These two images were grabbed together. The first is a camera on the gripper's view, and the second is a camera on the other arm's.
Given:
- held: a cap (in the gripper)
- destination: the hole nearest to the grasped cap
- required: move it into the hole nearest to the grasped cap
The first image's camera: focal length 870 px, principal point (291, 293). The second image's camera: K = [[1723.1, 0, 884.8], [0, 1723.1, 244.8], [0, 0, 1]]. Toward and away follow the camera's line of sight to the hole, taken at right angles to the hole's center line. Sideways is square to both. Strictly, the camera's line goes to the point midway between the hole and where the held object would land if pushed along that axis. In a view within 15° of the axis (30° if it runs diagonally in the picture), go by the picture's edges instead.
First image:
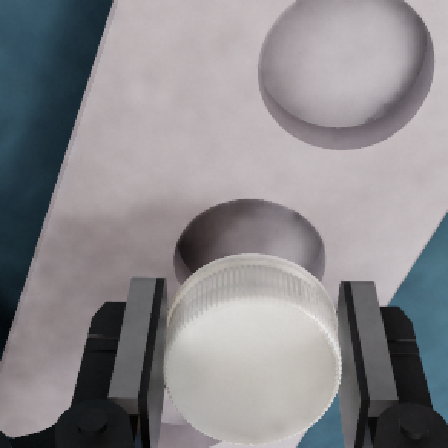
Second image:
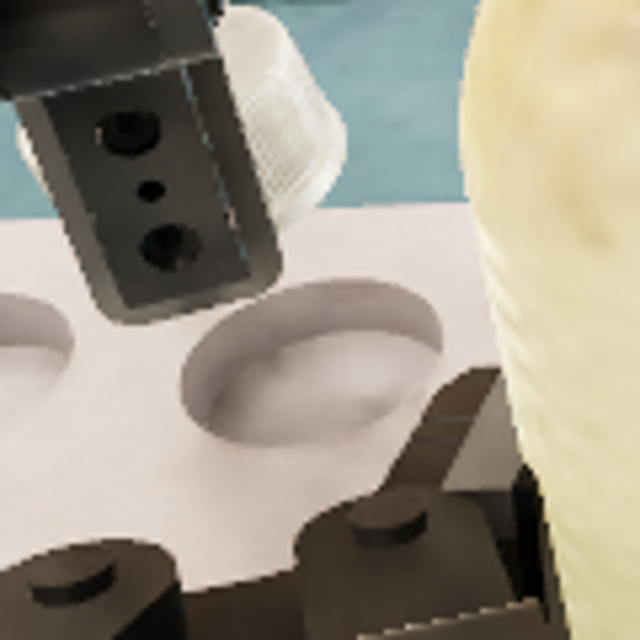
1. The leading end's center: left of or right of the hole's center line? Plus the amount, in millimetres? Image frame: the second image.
left, 6 mm
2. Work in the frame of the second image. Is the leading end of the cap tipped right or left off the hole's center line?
right
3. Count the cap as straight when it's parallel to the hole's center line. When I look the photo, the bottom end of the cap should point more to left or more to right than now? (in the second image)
left
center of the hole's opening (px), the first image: (250, 263)
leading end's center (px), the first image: (252, 330)
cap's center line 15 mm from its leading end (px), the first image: (252, 368)
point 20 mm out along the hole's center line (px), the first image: (250, 315)
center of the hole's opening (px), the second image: (313, 357)
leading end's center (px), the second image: (215, 187)
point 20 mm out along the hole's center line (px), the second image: (280, 248)
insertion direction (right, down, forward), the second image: [0.03, 0.80, 0.60]
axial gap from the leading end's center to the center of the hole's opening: 32 mm
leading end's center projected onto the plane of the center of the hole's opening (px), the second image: (272, 367)
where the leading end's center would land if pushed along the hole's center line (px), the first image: (251, 244)
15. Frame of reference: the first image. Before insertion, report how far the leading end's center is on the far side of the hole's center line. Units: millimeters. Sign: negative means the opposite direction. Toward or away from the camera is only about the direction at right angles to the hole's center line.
-6
